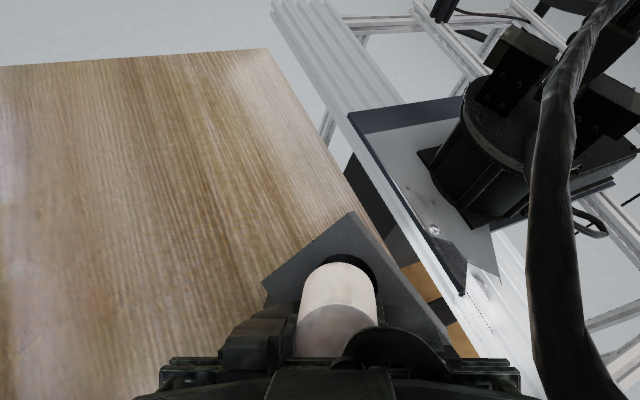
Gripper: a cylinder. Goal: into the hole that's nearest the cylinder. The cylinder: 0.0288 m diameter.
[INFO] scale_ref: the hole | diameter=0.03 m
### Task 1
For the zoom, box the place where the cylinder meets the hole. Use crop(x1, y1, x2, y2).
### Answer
crop(290, 210, 430, 350)
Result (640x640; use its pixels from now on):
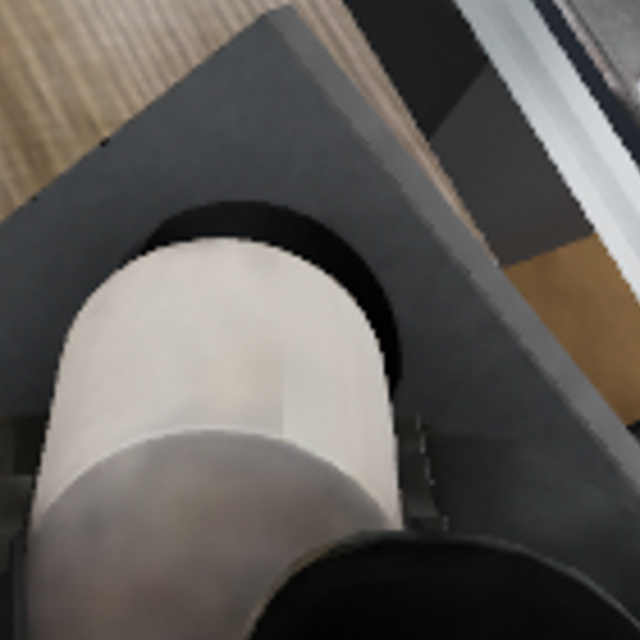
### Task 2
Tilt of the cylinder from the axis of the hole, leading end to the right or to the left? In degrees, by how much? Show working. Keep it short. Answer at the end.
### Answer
Leading end at (221, 384)
30 mm back along its center line: (217, 598)
If it were straight, that would be at (155, 488)
The difference has a component of 58.3 px to the right
At about 13.64 px/mm, that's 58.3 / 13.64 = 4.3 mm
Its tail end leans asin(4.3 / 30) = 8° that way, so its leading end points to the left
So: 8° left
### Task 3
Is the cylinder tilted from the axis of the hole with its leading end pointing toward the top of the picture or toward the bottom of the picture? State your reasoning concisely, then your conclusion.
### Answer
Leading end at (221, 384)
30 mm back along its center line: (217, 598)
If it were straight, that would be at (155, 488)
The difference has a component of 111.9 px toward the bottom of the picture
At about 13.76 px/mm, that's 111.9 / 13.76 = 8.1 mm
Its tail end leans asin(8.1 / 30) = 16° that way, so its leading end points toward the top of the picture
So: up
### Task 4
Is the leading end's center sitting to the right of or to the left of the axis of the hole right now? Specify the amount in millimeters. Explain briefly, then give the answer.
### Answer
Leading end at (221, 384), hole at (244, 355)
Gap along the axis ≈ 13.3 mm
Pushed straight in, it lands at (243, 349)
Its miss has a component of 0.7 px to the left
Scale that way ≈ 10.3 px/mm
Offset = 0.7 / 10.3 = 0.1 mm
So: 0.1 mm left
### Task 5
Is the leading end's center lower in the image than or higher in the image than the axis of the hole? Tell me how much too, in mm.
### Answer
0.6 mm higher
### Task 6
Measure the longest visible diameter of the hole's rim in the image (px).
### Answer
317
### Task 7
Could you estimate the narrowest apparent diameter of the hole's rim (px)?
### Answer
300
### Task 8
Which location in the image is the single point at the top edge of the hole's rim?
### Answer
(244, 200)
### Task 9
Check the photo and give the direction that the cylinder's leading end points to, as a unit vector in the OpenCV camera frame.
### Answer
[0.06, -0.28, 0.96]
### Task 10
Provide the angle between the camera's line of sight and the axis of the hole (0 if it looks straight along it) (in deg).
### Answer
16
